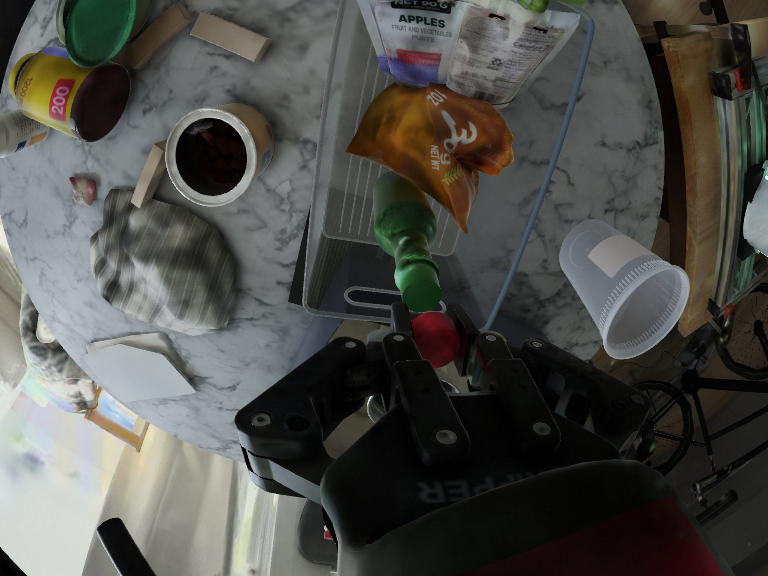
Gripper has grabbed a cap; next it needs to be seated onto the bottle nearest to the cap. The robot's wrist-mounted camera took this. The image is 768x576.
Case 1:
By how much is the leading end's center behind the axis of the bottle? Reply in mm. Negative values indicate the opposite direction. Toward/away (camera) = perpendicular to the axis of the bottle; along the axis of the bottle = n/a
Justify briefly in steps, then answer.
Leading end at (430, 332), bottle at (421, 296)
Gap along the axis ≈ 23.0 mm
Pushed straight on, it lands at (423, 303)
Its miss has a component of 7.1 px away from the viewer
Scale that way ≈ 1.5 px/mm
Offset = 7.1 / 1.5 = 4.7 mm
Final answer: 4.7

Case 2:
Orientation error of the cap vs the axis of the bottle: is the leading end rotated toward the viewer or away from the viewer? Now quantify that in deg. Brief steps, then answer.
If it were straight, the cap would be seen about 43° from end-on
It's seen about 37° from end-on
Its tail end leans 43 - 37 = 6° toward the viewer, so its leading end points away from the viewer
Final answer: Away, 6°

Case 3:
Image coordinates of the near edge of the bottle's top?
(418, 280)

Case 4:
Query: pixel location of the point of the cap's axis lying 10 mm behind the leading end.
(434, 345)

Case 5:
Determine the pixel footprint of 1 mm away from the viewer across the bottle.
1.5

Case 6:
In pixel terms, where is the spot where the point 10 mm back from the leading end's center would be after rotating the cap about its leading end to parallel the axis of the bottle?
(433, 347)

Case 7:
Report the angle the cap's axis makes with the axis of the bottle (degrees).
7°
